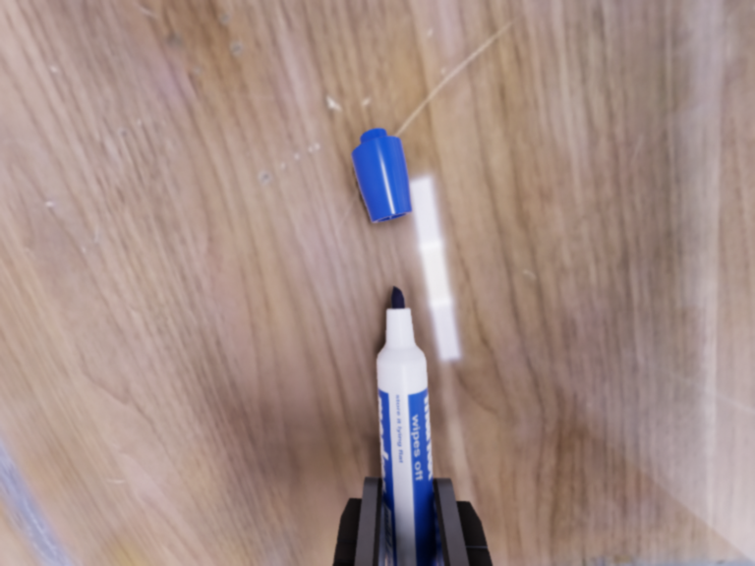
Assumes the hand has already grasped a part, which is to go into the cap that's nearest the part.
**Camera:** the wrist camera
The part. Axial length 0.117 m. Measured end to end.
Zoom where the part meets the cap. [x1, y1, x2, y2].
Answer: [240, 190, 460, 410]
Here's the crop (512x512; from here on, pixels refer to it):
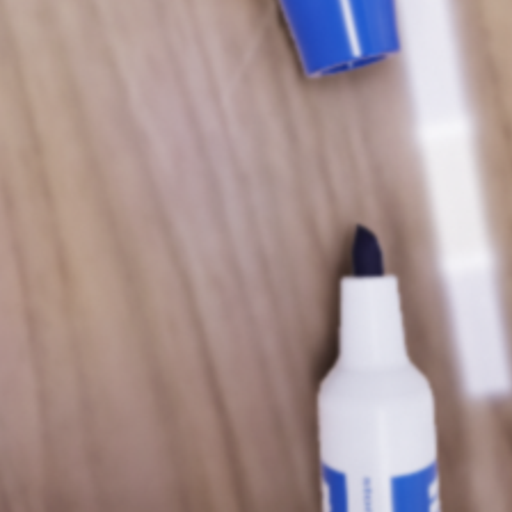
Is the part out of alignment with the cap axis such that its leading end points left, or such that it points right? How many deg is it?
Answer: right, 10°
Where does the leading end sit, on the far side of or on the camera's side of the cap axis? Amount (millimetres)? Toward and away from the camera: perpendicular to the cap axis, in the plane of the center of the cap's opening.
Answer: Hard to tell from this view: probably between 9 mm to the camera's side and 7 mm to the far side. A closer look or another angle would help.
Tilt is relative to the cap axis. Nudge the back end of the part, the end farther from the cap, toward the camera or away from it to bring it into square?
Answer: Away from it
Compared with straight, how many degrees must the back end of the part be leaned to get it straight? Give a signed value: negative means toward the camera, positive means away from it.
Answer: +13°
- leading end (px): x=362, y=223
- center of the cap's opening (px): x=353, y=65
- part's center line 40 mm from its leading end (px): x=375, y=474
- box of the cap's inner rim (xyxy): [320, 55, 387, 74]
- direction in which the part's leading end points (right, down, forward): [-0.05, -1.00, 0.05]
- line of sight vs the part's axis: 88°
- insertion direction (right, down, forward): [-0.24, -0.96, -0.16]
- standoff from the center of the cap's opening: 25 mm
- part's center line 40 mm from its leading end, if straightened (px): x=414, y=442
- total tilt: 17°
